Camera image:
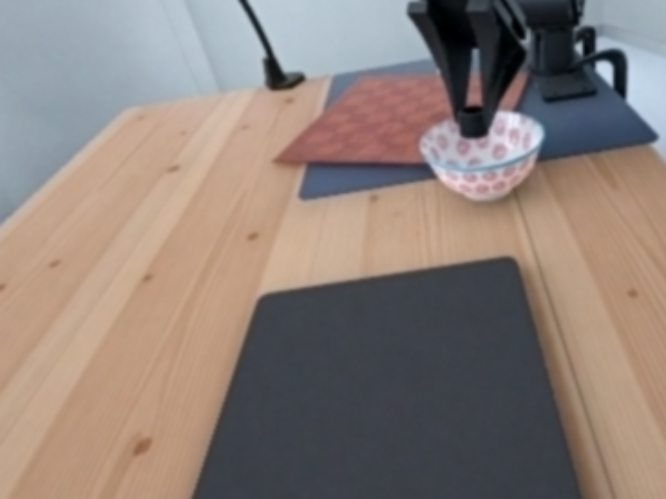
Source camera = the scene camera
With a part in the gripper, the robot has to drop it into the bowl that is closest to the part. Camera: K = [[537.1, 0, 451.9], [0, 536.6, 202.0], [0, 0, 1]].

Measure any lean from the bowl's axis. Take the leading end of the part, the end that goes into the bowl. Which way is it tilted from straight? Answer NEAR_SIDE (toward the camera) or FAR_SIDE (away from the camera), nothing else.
NEAR_SIDE
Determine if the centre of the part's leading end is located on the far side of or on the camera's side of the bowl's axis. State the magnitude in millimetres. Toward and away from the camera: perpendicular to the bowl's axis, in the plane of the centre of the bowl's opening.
Unclear from this view: probably between 4.0 mm to the camera's side and 13.0 mm to the far side. A closer look or another angle would help.
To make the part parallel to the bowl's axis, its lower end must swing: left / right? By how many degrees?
3.6° right
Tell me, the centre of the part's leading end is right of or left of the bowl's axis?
left
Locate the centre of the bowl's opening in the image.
(481, 136)
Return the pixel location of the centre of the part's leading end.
(474, 134)
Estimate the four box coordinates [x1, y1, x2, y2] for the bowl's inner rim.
[423, 111, 541, 167]
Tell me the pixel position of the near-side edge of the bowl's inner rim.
(485, 166)
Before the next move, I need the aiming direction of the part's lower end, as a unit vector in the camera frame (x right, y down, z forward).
[0.08, 0.88, 0.46]
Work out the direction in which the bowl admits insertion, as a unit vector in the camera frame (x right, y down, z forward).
[0.14, 0.82, 0.55]
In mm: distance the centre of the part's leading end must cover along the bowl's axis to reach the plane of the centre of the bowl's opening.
2.1 mm
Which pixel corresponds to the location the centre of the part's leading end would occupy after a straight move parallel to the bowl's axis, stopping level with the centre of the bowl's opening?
(474, 136)
